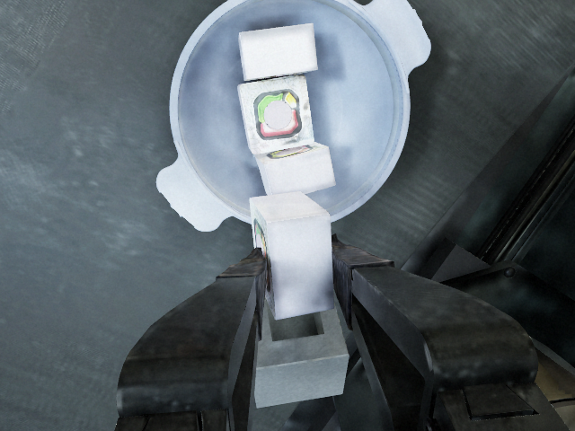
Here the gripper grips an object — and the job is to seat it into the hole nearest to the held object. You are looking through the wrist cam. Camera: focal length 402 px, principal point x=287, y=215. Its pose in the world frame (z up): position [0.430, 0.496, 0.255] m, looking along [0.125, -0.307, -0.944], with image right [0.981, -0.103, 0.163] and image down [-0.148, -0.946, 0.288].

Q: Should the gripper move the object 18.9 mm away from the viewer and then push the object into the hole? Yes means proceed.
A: No. Swing the object's tail end 3° to the right and 27° toward the viewer, pivoting on its leading end. Roll it 7° clockwise, as seen from its tail end. Then make that move, and guide it straight in.
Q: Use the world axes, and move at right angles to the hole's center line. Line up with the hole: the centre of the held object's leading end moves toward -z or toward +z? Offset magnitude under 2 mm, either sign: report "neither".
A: -z
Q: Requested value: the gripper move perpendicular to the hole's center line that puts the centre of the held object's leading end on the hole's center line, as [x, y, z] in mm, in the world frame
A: [3.1, 8.2, -16.8]
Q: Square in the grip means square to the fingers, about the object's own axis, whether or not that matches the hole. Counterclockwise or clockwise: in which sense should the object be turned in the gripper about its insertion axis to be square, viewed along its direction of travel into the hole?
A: Clockwise
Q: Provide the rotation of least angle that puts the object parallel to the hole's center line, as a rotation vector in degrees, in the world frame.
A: [27, -1, 2]
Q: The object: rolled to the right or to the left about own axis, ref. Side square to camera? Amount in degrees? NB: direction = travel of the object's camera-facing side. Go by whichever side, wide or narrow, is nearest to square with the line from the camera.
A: right, 13°
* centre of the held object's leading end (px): x=292, y=292
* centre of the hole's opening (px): x=291, y=300
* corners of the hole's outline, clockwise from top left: x=262, y=271, x=308, y=264, x=325, y=333, x=271, y=341
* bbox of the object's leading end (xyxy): [257, 269, 334, 322]
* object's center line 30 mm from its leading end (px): x=286, y=221
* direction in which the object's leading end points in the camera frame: [0.07, 0.96, 0.28]
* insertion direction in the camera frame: [0.02, 0.72, 0.69]
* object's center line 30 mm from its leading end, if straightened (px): x=291, y=242
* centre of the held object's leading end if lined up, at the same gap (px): x=290, y=256
